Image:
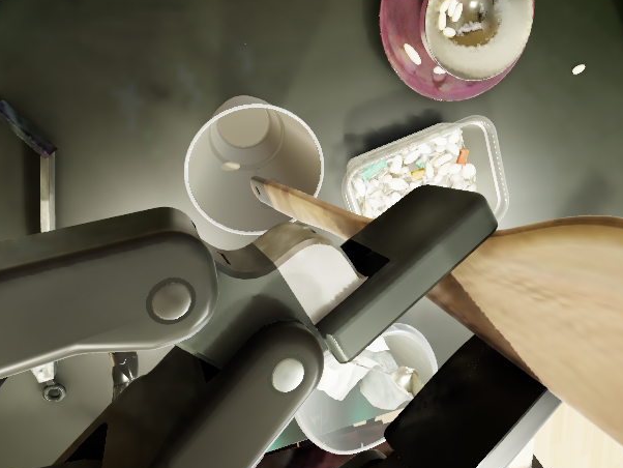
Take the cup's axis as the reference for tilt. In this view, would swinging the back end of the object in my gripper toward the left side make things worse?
No
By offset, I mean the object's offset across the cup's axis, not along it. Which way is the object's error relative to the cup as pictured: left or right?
Left
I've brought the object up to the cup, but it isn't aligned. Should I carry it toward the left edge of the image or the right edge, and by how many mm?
The right edge, 2.9 mm
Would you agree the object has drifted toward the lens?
No
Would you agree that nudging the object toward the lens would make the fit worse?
No
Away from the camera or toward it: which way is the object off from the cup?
away
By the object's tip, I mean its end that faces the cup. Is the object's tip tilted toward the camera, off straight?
No.
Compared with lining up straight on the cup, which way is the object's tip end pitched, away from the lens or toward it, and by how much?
Away from the lens, 12°
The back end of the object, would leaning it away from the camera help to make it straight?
Yes
